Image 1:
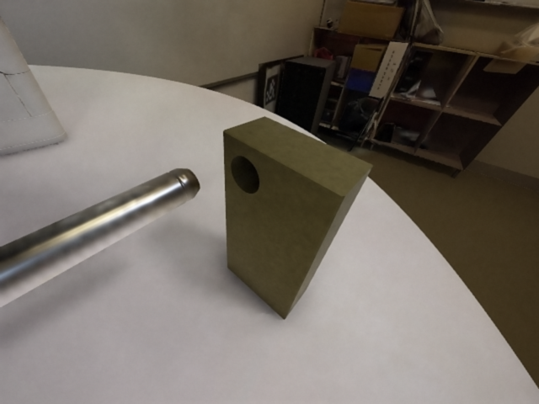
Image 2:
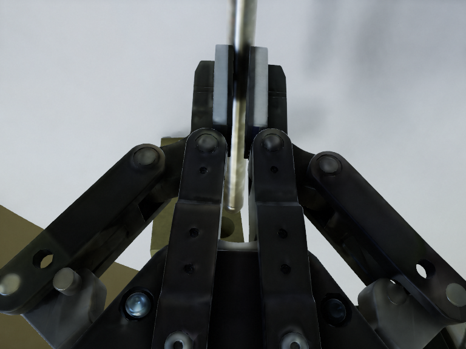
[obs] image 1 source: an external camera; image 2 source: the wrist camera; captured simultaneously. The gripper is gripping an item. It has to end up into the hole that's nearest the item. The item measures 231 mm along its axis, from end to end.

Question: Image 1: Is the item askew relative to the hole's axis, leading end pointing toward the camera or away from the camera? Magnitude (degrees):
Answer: 1 deg toward
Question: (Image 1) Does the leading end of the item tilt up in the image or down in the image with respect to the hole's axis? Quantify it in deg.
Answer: 1 deg down
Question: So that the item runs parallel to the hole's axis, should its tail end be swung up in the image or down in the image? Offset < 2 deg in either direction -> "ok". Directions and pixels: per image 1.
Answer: ok
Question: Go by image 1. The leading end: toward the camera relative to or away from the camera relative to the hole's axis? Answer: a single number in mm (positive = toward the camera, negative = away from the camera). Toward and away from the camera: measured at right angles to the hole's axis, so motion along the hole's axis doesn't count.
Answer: -1.4
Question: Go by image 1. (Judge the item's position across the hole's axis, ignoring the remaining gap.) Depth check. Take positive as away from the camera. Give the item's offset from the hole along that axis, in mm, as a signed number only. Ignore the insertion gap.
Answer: +1.4
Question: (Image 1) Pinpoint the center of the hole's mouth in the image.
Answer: (244, 175)
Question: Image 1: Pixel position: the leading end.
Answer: (195, 178)
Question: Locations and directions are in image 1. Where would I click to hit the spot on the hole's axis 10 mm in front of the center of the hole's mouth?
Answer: (224, 186)
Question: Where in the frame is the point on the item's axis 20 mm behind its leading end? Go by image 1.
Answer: (132, 206)
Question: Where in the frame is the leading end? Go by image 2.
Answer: (232, 209)
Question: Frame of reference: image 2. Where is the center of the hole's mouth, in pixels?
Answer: (220, 226)
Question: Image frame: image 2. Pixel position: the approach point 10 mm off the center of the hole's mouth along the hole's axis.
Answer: (220, 214)
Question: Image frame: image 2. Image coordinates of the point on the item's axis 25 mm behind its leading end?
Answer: (234, 172)
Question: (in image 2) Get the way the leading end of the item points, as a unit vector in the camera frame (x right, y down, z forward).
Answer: [-0.04, 0.75, 0.67]
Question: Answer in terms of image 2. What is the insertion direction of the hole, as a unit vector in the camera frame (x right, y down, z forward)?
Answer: [-0.02, 0.75, 0.66]
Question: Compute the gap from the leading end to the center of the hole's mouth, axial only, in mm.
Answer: 17.7
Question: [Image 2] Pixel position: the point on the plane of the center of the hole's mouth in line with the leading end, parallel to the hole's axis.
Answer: (231, 232)
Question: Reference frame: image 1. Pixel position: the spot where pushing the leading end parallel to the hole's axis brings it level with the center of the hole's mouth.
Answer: (234, 160)
